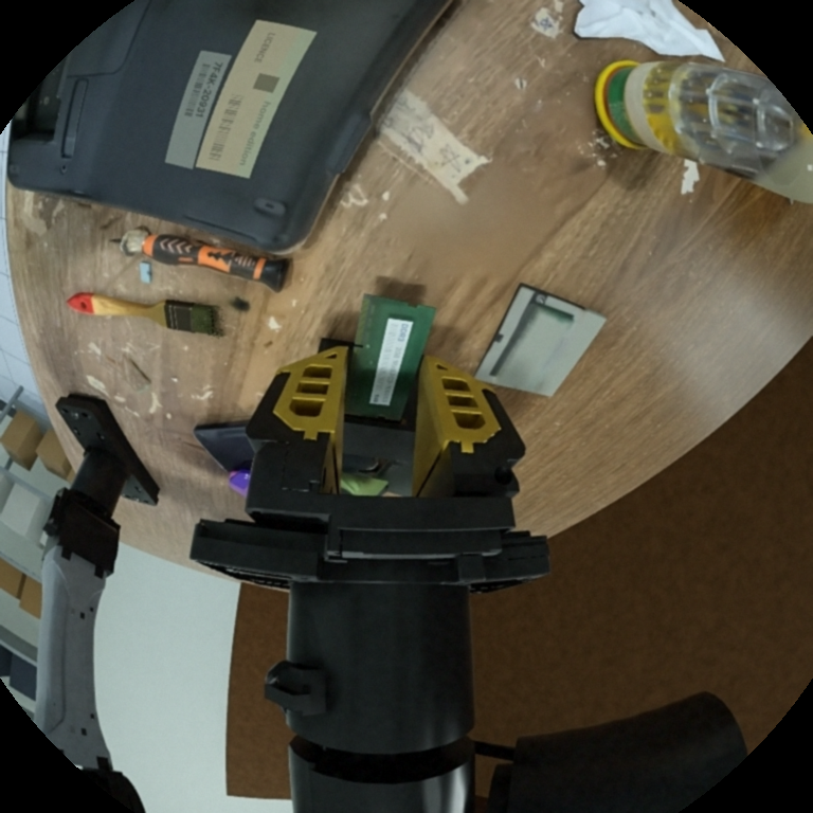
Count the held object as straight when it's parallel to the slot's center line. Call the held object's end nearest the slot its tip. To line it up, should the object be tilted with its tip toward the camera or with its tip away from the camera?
Tilt it 2.0° with its tip away from the camera.

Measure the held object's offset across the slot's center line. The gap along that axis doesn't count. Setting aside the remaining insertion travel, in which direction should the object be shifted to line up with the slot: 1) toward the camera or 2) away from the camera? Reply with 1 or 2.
2

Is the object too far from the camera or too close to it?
Too close to the camera, by 1.7 mm.
